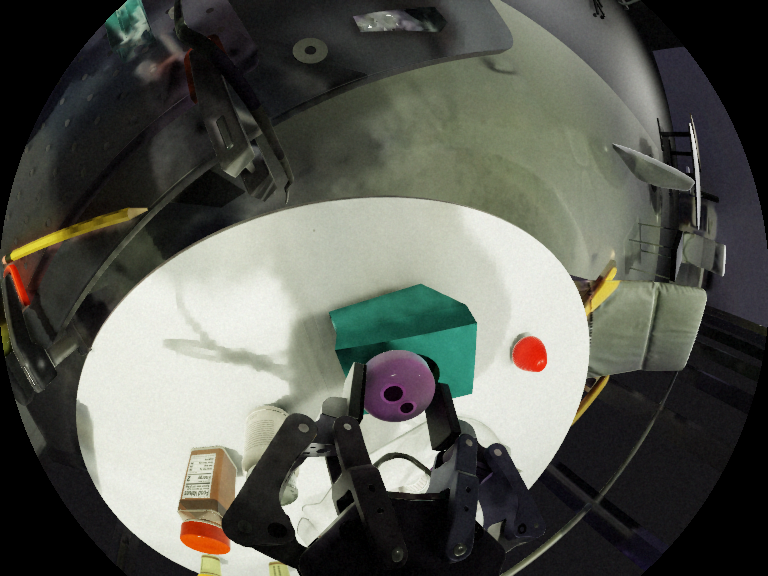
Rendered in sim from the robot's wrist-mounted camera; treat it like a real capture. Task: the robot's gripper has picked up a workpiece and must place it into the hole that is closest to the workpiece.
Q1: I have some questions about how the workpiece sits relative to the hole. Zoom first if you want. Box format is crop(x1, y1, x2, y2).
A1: crop(310, 240, 500, 430)
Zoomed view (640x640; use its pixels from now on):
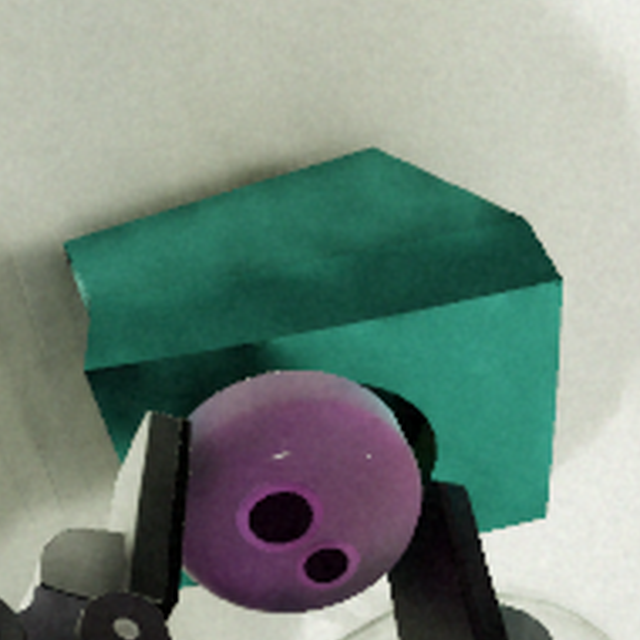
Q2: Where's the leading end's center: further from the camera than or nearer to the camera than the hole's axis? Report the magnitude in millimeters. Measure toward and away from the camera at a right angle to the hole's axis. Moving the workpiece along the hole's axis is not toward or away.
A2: 16.2 mm nearer
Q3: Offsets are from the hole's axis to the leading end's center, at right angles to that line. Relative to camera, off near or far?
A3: Near
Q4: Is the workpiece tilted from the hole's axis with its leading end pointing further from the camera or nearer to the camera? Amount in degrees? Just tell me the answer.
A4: 14 degrees further
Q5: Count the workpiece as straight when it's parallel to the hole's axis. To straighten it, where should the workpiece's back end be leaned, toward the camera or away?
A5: It should be leaned away from the camera.
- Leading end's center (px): [283, 475]
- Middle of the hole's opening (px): [315, 472]
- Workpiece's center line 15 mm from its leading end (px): [296, 524]
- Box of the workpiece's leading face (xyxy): [160, 367, 405, 568]
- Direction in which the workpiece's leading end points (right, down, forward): [-0.11, -0.25, 0.96]
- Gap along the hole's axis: 13.7 mm
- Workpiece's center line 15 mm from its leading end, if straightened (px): [292, 539]
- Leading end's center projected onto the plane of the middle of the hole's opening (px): [276, 423]
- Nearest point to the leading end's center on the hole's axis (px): [324, 523]
